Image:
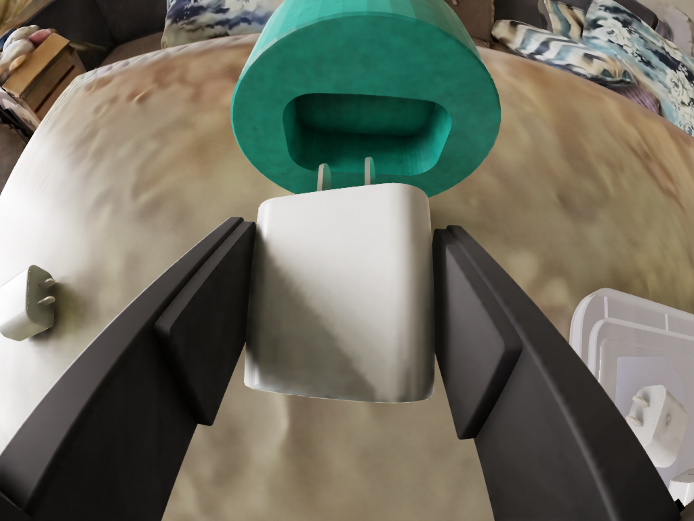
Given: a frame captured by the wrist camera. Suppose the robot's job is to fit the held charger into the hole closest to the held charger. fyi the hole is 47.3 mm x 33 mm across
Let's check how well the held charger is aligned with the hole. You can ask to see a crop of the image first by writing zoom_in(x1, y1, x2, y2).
zoom_in(160, 0, 570, 410)
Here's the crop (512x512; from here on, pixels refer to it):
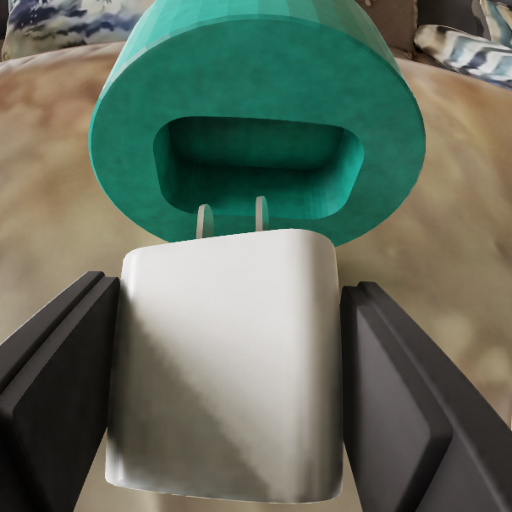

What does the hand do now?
Swing the held charger's back end 6 deg nearer to the camera, pivoting on its leading end. Twist it 18 deg clockwise, as seen from its back end. Shift the held charger 5 mm to the right. Then slide it straight in.

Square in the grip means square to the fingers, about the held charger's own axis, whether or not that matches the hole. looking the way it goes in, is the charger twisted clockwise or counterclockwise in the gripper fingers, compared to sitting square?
counterclockwise

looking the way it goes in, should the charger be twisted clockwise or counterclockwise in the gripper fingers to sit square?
clockwise

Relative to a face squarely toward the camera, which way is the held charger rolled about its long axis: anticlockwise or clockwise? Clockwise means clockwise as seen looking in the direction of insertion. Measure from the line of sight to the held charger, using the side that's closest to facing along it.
anticlockwise
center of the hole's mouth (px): (257, 173)
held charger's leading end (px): (234, 202)
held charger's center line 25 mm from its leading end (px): (230, 310)
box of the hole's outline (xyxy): [152, 116, 364, 219]
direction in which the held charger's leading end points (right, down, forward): [0.03, -0.96, 0.26]
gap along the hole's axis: 9 mm
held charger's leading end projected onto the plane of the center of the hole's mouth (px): (235, 172)
